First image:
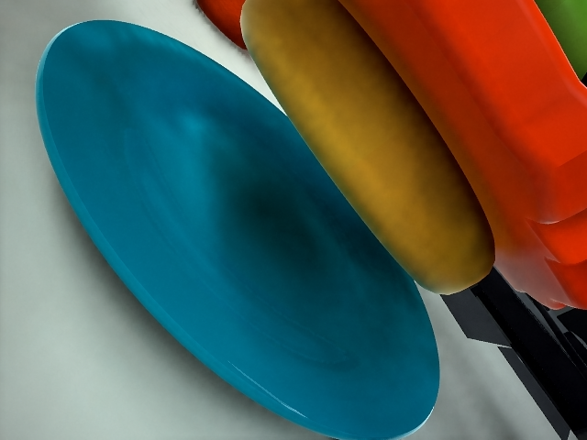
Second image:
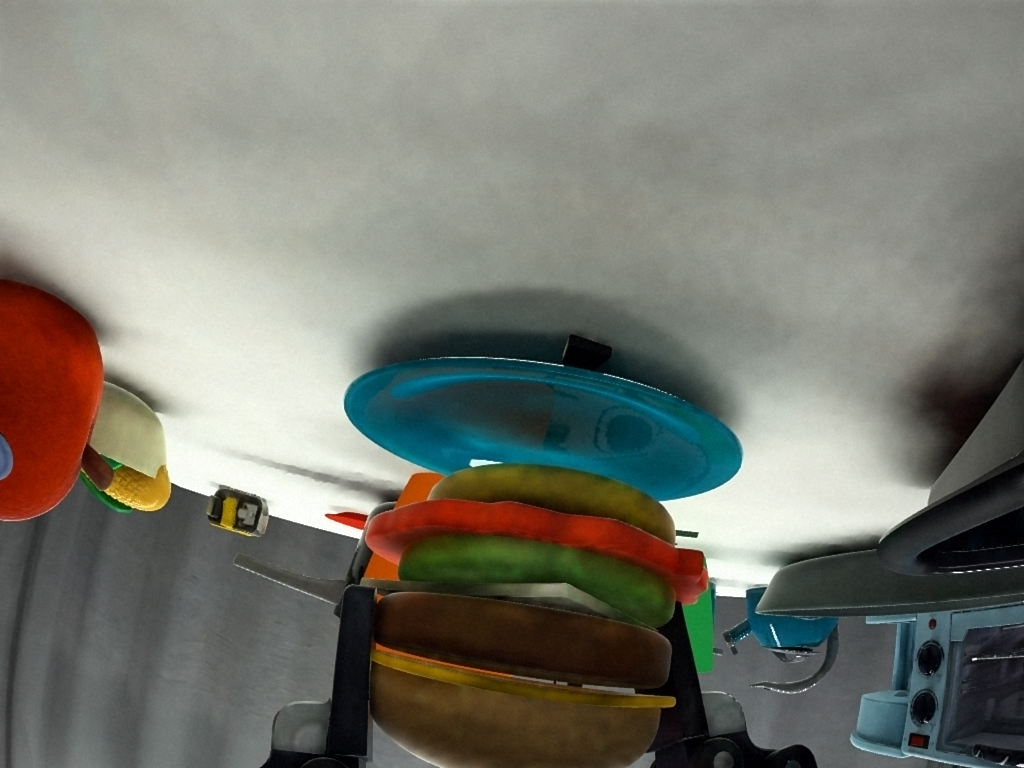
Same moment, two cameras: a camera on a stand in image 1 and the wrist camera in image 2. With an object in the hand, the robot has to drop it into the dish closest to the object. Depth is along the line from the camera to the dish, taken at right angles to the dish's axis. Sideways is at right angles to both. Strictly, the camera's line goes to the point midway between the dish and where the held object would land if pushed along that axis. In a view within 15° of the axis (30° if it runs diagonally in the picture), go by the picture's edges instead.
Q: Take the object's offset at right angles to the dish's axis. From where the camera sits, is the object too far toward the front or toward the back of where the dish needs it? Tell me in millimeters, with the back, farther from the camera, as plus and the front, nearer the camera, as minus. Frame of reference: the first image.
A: -6.3 mm

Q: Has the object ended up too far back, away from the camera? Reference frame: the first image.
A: No

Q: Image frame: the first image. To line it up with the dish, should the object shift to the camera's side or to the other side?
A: the other side

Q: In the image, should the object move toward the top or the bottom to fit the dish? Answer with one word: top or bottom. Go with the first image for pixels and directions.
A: top

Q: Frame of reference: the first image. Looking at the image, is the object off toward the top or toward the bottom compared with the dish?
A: It's off toward the bottom of the image.

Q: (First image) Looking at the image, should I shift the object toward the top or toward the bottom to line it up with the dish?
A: Shift it toward the top of the image.

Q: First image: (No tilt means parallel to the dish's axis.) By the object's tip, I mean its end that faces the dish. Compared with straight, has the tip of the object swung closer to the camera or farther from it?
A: closer

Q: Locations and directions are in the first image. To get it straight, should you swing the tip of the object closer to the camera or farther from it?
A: farther

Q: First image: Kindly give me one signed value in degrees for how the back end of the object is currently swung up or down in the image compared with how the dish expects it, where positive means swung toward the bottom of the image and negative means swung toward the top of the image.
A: +6.4°

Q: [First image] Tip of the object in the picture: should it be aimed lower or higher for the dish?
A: lower

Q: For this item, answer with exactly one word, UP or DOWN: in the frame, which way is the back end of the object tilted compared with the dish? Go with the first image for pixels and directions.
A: DOWN
